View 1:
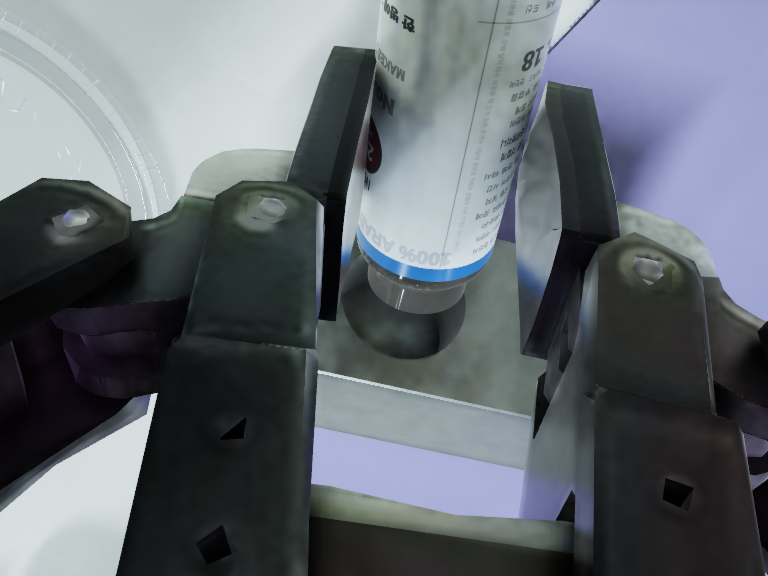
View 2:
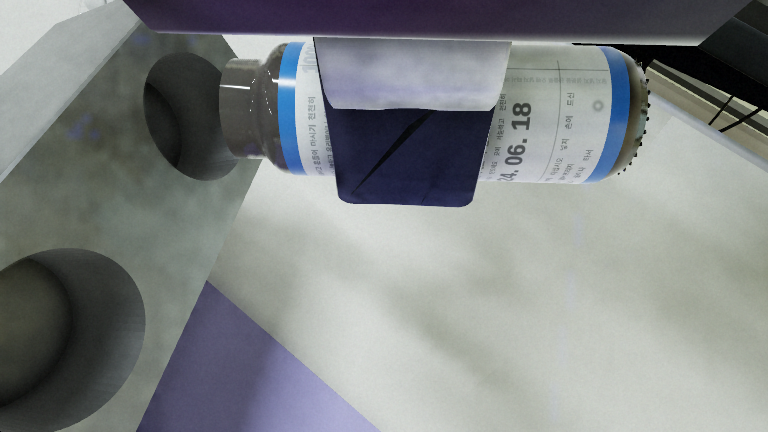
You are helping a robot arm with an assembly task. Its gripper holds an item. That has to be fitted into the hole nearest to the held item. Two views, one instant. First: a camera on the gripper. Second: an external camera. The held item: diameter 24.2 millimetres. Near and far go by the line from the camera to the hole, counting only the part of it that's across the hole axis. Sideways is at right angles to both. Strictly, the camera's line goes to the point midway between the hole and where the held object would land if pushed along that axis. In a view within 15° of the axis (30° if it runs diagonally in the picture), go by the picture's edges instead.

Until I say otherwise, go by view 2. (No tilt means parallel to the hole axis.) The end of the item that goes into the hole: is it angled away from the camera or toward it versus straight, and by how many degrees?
Toward the camera, 18°
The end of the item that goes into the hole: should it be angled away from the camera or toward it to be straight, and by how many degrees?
Away from the camera, 18°
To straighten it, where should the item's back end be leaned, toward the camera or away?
It should be leaned toward the camera.
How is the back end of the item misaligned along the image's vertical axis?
Tilted down
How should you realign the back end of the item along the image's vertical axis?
Tilt it up
